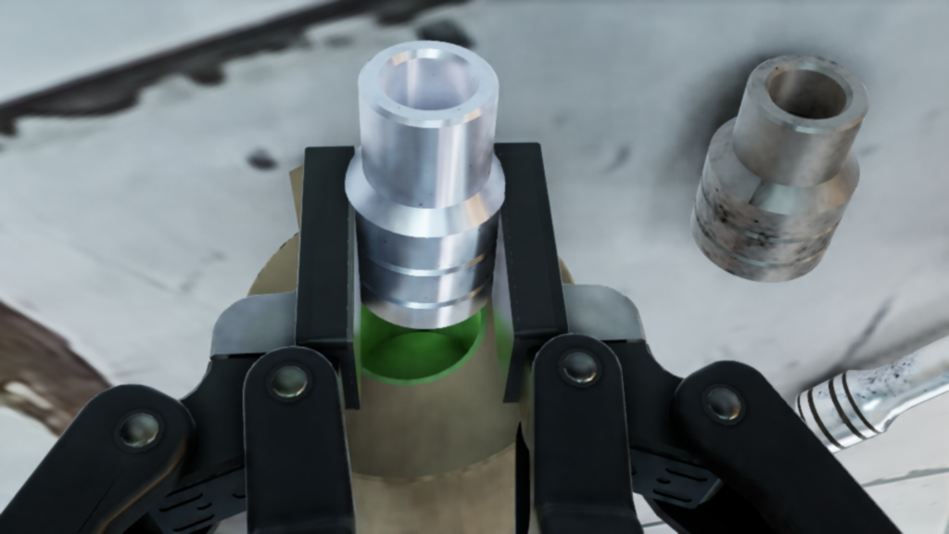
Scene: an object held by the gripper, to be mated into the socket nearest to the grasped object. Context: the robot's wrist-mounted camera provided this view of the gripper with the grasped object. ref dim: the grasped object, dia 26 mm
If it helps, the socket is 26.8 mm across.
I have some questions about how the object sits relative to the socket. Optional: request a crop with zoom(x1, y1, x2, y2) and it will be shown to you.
zoom(230, 0, 700, 470)
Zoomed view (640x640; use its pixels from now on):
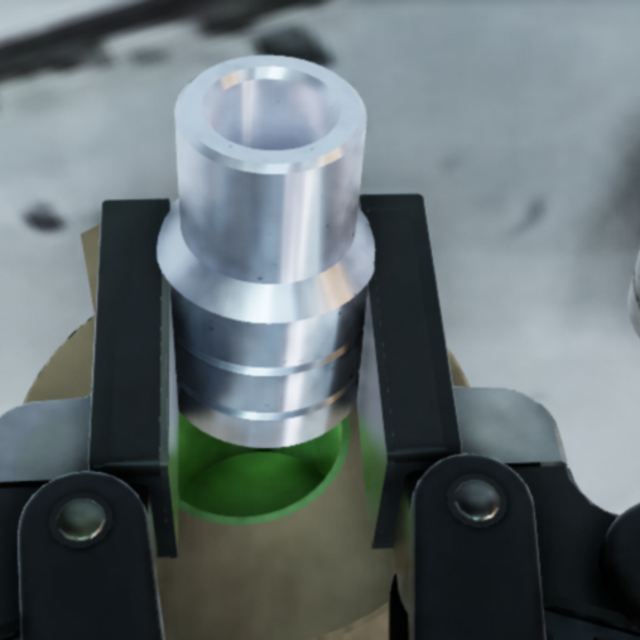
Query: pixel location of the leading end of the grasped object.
(265, 372)
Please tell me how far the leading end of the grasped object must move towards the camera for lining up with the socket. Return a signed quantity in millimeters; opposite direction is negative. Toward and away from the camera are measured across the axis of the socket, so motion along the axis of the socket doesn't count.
0.4
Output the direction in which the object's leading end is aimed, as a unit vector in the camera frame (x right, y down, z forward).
[-0.06, 0.66, 0.75]
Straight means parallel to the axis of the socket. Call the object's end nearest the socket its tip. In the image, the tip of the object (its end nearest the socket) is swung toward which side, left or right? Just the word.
left
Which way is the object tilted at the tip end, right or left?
Left
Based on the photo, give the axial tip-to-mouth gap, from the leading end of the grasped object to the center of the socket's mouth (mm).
12.6
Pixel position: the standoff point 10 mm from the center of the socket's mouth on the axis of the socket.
(239, 390)
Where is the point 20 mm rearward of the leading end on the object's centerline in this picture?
(267, 261)
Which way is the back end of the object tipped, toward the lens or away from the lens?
Away from the lens
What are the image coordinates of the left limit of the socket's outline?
(148, 445)
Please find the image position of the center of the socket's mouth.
(245, 432)
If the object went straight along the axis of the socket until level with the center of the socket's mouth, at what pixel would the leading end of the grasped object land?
(271, 426)
